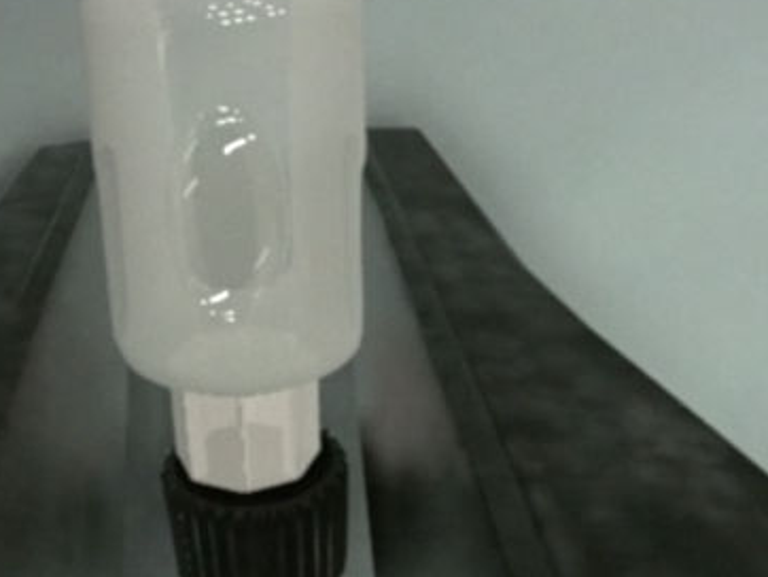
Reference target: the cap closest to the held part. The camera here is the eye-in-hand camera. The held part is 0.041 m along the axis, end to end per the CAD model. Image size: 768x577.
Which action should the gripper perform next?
It's lined up and straight, so push it straight in.
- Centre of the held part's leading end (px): (247, 450)
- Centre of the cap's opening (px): (253, 459)
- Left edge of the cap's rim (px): (173, 465)
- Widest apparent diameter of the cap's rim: 159 px
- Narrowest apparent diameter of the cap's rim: 89 px
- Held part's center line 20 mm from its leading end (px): (234, 234)
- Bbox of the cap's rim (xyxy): [174, 417, 333, 506]

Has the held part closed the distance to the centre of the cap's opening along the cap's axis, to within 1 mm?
Yes
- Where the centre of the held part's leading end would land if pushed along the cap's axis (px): (248, 457)
